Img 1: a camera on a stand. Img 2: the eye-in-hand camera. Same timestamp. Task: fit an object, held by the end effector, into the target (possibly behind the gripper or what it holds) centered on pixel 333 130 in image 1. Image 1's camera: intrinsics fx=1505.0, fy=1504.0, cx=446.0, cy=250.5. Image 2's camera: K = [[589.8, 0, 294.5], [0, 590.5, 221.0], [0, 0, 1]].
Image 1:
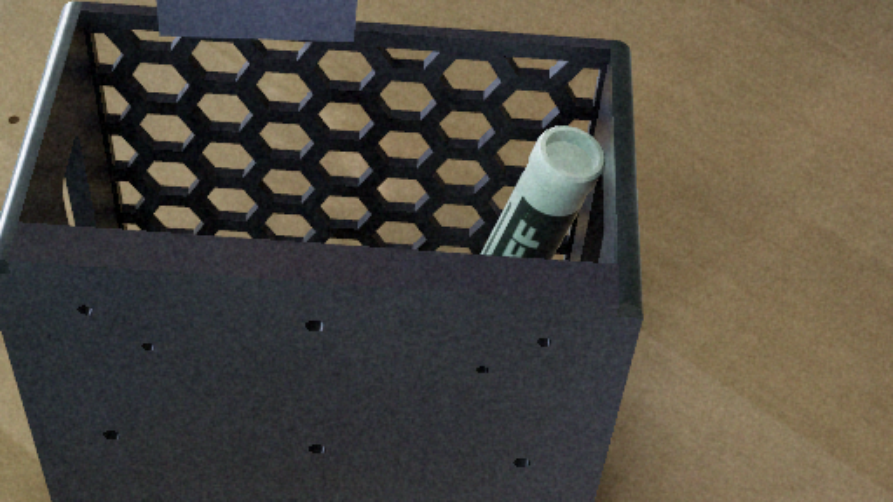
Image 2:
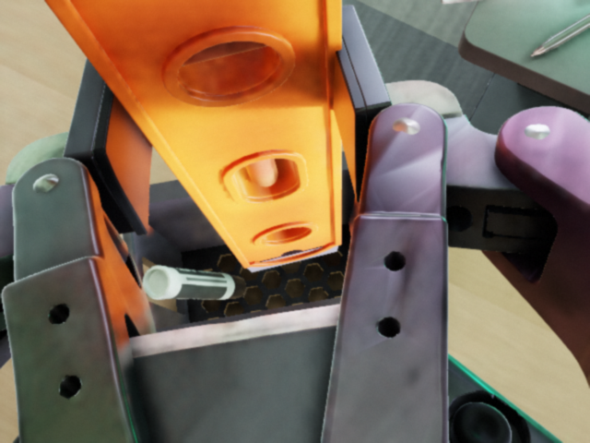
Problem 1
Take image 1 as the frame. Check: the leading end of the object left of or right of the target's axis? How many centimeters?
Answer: 1.62 cm left
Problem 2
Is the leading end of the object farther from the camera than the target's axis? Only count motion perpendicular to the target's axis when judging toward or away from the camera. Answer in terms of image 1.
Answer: Yes
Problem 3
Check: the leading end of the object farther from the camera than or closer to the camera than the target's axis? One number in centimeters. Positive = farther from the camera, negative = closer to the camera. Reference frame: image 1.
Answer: +1.26
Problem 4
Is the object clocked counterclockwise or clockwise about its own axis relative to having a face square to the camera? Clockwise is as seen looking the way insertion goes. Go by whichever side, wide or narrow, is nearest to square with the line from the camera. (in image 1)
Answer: Clockwise
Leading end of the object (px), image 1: [255, 25]
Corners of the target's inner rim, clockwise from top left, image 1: [79, 10], [611, 48], [618, 264], [17, 222]
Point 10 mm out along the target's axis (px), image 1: [333, 98]
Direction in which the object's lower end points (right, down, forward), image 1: [-0.07, 0.61, 0.79]
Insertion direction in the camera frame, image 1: [-0.06, 0.63, 0.78]
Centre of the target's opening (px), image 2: [255, 246]
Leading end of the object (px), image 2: [291, 253]
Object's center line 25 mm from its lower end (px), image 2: [288, 241]
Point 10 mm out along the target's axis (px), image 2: [253, 243]
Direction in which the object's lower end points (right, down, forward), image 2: [0.04, 0.26, 0.97]
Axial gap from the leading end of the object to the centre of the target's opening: 2.00 cm
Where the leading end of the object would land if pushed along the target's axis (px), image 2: [292, 260]
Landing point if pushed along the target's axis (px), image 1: [259, 91]
